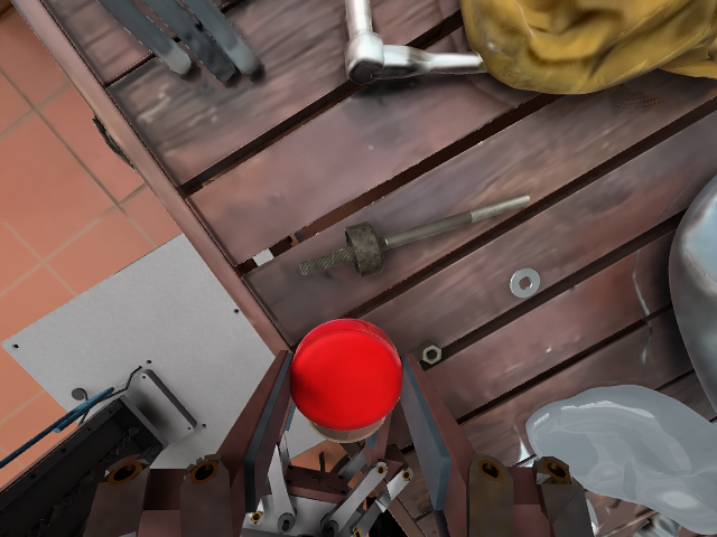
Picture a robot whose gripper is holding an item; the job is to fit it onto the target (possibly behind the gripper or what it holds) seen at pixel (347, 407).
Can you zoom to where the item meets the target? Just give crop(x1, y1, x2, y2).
crop(190, 180, 470, 460)
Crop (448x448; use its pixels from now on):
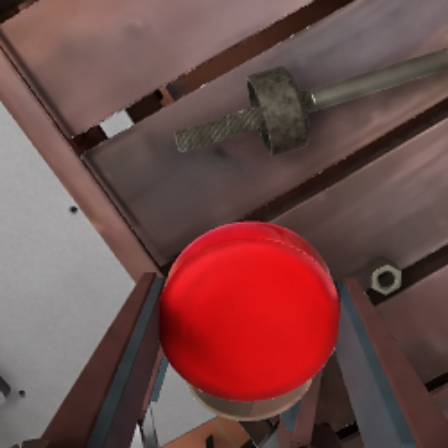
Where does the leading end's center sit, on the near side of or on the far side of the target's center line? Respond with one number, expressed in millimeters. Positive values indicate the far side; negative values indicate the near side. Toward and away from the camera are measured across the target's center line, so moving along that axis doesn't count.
-34.8
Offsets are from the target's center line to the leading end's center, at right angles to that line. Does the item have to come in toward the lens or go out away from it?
out
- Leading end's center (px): (249,300)
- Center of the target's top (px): (250,364)
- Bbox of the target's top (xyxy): [182, 304, 316, 421]
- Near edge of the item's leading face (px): (247,220)
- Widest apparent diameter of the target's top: 135 px
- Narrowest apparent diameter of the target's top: 116 px
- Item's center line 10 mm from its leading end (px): (250,319)
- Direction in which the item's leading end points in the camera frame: [-0.06, -0.21, 0.98]
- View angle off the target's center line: 40°
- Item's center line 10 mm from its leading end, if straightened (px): (250,318)
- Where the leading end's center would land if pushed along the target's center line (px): (248,280)
